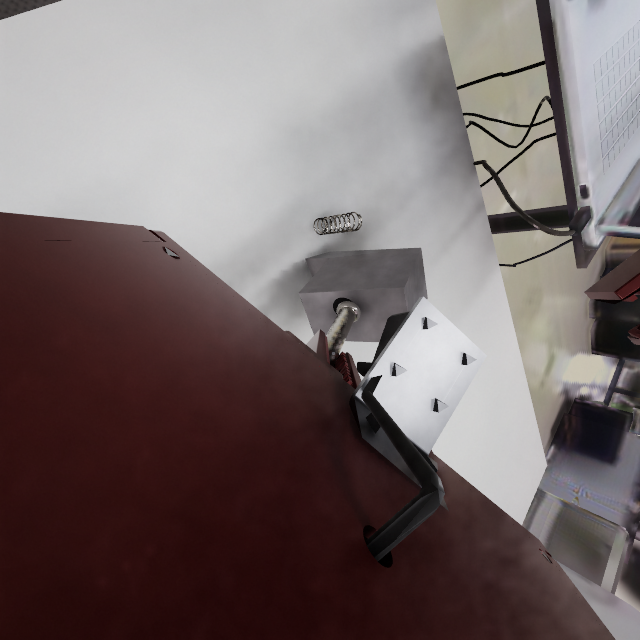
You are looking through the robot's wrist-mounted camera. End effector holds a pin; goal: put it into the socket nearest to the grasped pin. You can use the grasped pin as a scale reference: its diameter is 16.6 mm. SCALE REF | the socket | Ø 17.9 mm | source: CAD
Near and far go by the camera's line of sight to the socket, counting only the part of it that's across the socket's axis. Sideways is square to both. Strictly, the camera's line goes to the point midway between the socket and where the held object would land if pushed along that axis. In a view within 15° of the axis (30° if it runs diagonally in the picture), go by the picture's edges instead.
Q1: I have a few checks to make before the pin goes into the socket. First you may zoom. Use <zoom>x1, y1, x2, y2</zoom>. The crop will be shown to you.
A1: <zoom>300, 260, 400, 360</zoom>
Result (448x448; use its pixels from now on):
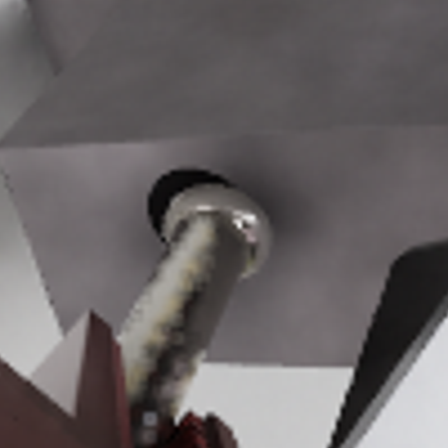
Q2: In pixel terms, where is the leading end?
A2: (220, 226)
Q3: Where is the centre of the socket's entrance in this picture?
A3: (200, 217)
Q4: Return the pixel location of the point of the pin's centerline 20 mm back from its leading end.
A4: (180, 307)
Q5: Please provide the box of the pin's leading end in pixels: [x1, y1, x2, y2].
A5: [168, 181, 273, 270]
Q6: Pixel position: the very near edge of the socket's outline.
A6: (224, 178)
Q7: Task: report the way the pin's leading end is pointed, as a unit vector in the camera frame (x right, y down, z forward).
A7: [0.35, -0.60, 0.72]
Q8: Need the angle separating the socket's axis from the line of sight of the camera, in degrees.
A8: 39.6
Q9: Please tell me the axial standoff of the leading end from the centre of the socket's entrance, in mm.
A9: 3.0
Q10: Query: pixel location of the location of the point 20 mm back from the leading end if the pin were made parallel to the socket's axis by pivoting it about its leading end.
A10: (173, 303)
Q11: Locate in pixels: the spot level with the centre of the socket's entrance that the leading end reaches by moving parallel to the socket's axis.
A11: (227, 216)
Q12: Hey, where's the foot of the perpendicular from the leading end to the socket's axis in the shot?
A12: (194, 228)
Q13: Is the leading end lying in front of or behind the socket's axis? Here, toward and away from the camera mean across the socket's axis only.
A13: in front
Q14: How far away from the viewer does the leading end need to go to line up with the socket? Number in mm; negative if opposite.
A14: 3.0
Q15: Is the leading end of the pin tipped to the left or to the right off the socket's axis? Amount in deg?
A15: 3.5° left
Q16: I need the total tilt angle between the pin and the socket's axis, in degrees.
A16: 3.5
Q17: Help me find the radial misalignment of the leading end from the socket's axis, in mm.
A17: 4.5
